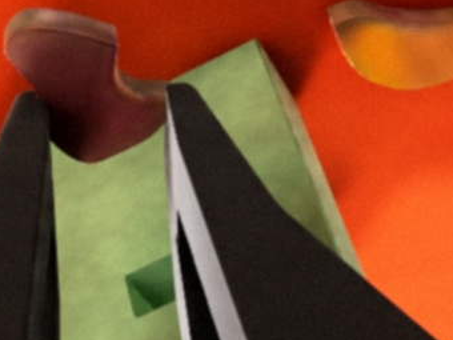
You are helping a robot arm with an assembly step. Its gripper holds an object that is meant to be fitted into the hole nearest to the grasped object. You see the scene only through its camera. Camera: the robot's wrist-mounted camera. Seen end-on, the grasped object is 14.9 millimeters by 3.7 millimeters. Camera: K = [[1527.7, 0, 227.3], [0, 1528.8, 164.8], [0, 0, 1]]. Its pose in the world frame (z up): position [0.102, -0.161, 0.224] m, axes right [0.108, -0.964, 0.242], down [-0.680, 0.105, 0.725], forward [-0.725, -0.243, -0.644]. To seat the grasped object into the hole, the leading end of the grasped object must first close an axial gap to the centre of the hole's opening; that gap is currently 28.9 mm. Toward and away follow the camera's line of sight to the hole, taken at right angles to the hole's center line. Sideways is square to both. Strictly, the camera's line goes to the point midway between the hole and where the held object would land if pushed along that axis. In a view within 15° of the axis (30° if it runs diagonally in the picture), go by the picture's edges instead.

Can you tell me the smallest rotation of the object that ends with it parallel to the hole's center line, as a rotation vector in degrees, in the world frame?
[4, -8, -5]
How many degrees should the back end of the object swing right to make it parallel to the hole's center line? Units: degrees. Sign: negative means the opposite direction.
3
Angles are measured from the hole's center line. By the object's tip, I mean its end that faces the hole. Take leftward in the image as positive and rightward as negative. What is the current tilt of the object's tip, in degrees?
-3°
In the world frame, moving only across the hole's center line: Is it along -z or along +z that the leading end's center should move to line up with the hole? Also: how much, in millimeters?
-z, 1.3 mm
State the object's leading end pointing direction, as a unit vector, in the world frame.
[-0.81, -0.56, 0.15]
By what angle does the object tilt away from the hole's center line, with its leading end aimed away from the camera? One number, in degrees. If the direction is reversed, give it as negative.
-10
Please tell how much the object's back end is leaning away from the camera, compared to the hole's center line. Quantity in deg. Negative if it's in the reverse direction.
10
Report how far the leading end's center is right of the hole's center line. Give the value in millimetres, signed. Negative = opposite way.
4.2
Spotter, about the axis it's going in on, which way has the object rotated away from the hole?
Clockwise
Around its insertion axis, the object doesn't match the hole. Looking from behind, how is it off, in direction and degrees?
Clockwise by 4°
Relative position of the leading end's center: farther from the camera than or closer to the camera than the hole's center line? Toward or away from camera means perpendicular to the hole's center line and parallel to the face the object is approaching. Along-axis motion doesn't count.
Closer
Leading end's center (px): (131, 138)
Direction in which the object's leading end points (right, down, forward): [0.49, 0.60, 0.63]
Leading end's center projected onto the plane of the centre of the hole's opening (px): (226, 260)
